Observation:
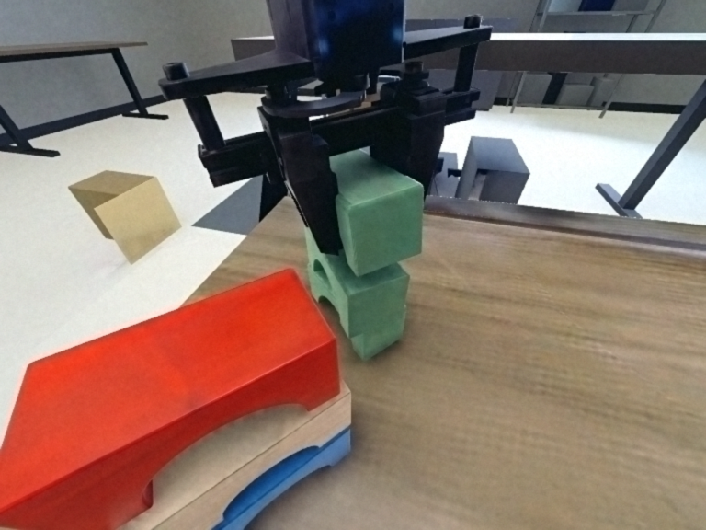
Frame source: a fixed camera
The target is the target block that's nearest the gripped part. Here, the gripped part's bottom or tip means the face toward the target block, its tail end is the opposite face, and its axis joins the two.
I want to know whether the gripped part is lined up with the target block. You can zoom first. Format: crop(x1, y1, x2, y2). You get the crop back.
crop(270, 120, 510, 360)
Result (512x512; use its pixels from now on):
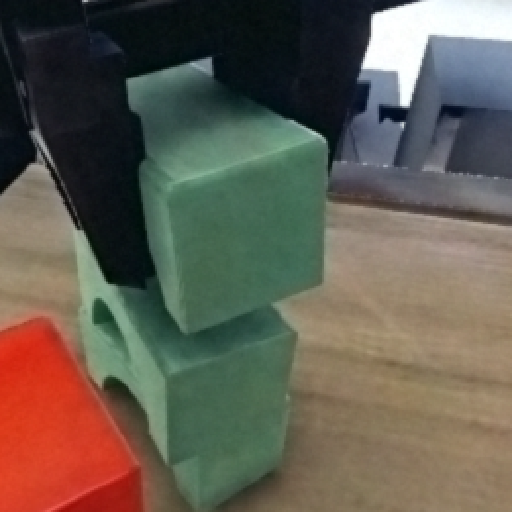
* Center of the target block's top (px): [172, 266]
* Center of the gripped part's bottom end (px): [191, 237]
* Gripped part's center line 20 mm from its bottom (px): [179, 154]
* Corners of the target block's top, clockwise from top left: [73, 216], [177, 192], [299, 328], [165, 374]
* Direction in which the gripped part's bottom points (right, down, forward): [0.14, 0.76, 0.63]
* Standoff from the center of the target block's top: 6.7 mm
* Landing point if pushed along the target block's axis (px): [191, 261]
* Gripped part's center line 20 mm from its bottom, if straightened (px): [192, 155]
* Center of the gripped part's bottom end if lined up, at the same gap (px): [172, 242]

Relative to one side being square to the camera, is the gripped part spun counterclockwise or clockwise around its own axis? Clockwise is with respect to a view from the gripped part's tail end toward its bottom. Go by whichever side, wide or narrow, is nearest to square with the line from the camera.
Counterclockwise

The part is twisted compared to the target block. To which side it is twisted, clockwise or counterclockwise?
Clockwise

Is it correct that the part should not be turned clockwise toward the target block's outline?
Yes

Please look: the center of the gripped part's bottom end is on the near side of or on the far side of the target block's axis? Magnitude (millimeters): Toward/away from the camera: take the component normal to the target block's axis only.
1.7 mm to the far side

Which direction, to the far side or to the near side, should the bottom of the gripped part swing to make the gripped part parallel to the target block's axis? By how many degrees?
2 deg to the far side

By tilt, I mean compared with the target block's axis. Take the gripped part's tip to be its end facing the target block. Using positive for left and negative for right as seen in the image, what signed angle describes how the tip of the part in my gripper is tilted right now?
-8°

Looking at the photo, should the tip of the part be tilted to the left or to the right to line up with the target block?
To the left.
